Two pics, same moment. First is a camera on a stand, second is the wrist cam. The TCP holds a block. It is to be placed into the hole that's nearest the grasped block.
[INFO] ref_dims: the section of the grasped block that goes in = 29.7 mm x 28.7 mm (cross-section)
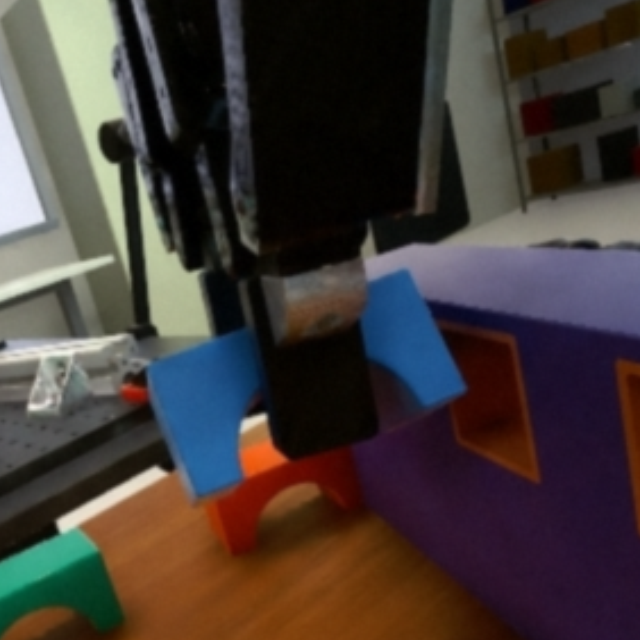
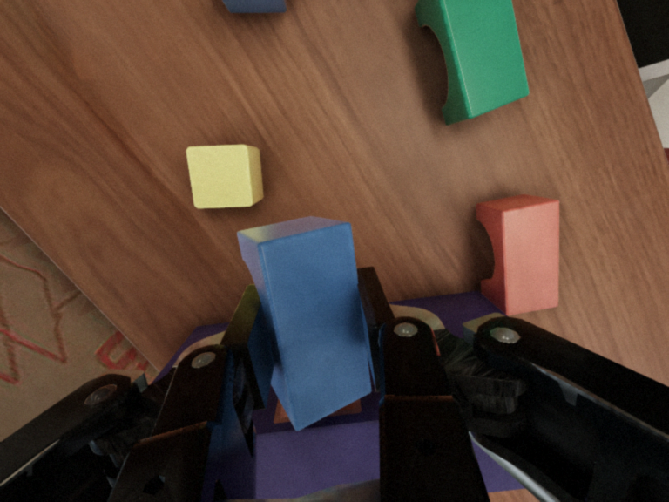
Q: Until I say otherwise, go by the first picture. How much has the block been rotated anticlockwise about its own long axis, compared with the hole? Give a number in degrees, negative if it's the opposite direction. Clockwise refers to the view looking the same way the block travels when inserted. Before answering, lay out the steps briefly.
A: Across its leading end, its midline runs from (388, 290) to (444, 406)
Matched to the hole, that would run from (400, 285) to (430, 406)
So it's rolled about 27° anticlockwise
Answer: 27
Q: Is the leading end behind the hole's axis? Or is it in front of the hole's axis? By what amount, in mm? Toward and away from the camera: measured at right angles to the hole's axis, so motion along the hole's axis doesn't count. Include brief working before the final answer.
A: The first picture: leading end at (415, 347), hole at (482, 395)
The second picture: leading end at (317, 387), hole at (318, 385)
Let g be the gap along the axis, d the offset away from the first picture's camera, and s the offset downward in the first picture
s ≈ -15.6 mm
In the first picture it looks 9.1 mm out along the axis: 0.89 g + 0.46 d + 0.02 s = 9.1
In the second picture it looks -0.3 mm across the axis (right is positive): 0.98 d - 0.21 s = -0.3
Solving: g = 12.5 mm, d = -3.6 mm
Answer: in front, 3.6 mm
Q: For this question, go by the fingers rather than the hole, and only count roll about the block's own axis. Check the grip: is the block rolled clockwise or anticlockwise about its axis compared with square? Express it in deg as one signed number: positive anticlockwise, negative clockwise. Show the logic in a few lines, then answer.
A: Across its leading end, its midline runs from (388, 290) to (444, 406)
Square in the fingers, that would run from (399, 285) to (430, 406)
So it's rolled about 26° anticlockwise
Answer: 26
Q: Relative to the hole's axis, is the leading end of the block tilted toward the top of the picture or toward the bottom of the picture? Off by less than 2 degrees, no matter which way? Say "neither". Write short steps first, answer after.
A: Leading end at (415, 347)
50 mm back along its center line: (212, 424)
If it were straight, that would be at (210, 419)
The difference has a component of 5.9 px toward the bottom of the picture
At about 4.52 px/mm, that's 5.9 / 4.52 = 1.3 mm
Its rear end leans asin(1.3 / 50) = 1° that way, so its leading end points toward the top of the picture
Answer: neither
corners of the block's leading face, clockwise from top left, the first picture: (408, 265), (470, 391), (422, 419), (371, 311)
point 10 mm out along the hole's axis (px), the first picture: (443, 409)
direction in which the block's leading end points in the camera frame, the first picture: [0.93, -0.35, 0.10]
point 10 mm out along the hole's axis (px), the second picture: (315, 366)
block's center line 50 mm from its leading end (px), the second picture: (295, 257)
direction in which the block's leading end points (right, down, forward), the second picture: [0.13, 0.96, 0.25]
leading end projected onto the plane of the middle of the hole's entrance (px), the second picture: (322, 414)
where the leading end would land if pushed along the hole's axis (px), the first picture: (465, 330)
